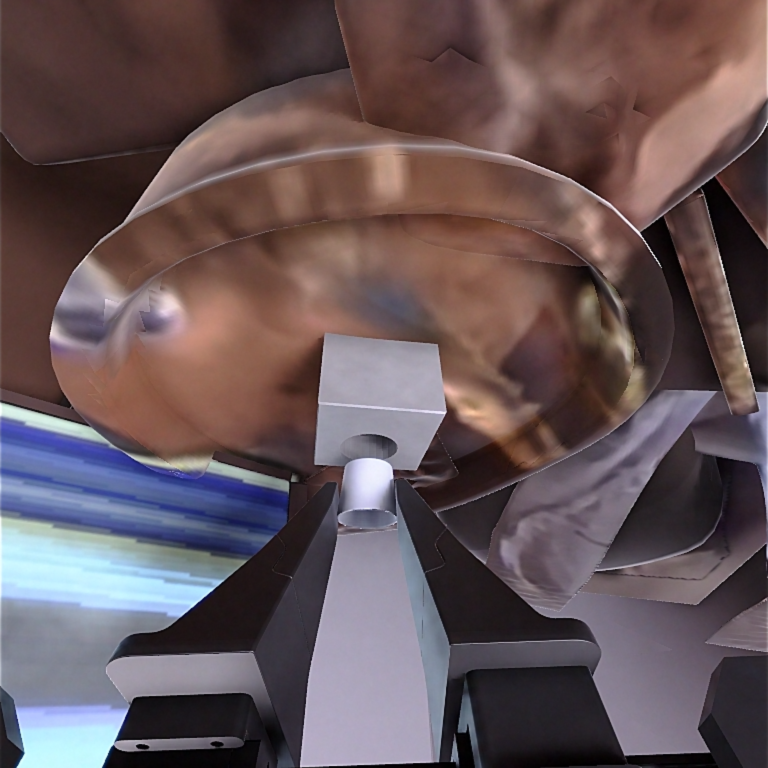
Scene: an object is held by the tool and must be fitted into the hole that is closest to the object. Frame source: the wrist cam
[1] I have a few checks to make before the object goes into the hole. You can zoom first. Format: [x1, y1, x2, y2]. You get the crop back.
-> [280, 380, 440, 540]
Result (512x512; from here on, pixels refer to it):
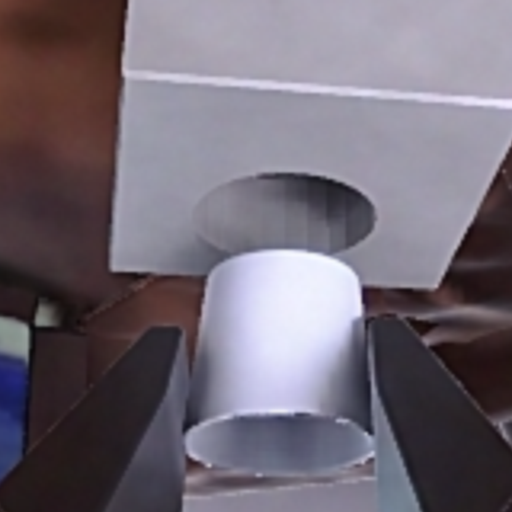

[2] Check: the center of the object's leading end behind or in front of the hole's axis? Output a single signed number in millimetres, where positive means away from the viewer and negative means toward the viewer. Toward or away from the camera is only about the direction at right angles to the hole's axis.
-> 4.1

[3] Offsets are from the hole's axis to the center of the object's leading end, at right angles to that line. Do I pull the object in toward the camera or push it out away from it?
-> Pull it in toward the camera, 4.1 mm.

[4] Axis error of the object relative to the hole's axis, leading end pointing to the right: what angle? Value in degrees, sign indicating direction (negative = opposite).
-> 1
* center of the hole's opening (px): x=284, y=219
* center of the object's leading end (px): x=283, y=281
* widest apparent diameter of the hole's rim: 185 px
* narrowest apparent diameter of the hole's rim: 89 px
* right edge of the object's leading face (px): x=360, y=282
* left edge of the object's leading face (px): x=206, y=280
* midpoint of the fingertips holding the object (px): x=293, y=343
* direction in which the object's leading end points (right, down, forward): [0.00, -0.81, 0.59]
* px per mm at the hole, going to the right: 8.4
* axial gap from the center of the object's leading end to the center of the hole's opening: 6.1 mm
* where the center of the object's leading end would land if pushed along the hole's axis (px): x=283, y=235
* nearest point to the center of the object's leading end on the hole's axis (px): x=284, y=266
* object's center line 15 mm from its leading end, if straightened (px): x=282, y=405
